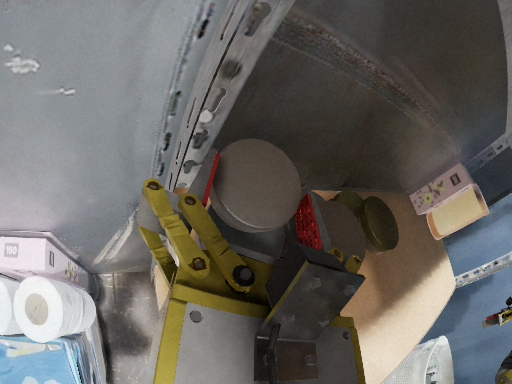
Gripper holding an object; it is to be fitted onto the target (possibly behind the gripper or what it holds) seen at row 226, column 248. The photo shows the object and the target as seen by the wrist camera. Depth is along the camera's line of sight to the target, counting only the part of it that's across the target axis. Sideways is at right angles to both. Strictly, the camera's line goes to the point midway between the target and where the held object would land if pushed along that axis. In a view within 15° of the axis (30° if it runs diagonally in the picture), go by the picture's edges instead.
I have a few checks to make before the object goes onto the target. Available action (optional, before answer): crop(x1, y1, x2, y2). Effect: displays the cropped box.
crop(170, 130, 360, 320)
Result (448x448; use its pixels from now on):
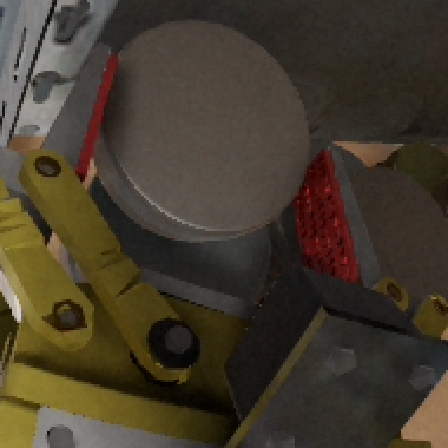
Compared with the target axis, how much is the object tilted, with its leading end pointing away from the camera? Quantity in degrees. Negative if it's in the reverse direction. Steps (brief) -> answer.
Leading end at (187, 142)
20 mm back along its center line: (209, 124)
If it were straight, that would be at (211, 114)
The difference has a component of 7.5 px toward the camera
At about 2.1 px/mm, that's 7.5 / 2.1 = 3.6 mm
Its back end leans asin(3.6 / 20) = 10° that way, so its leading end points away from the camera
=> 10
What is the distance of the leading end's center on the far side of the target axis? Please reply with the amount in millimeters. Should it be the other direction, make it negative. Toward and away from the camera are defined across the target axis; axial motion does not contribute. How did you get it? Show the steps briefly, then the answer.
Leading end at (187, 142), target at (185, 228)
Gap along the axis ≈ 15.4 mm
Pushed straight on, it lands at (171, 160)
Its miss has a component of 38.1 px away from the camera
Scale that way ≈ 2.1 px/mm
Offset = 38.1 / 2.1 = 18.1 mm
=> 18.1
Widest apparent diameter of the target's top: 203 px
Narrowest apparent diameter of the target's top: 169 px
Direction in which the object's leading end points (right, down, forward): [-0.41, 0.30, 0.86]
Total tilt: 12°
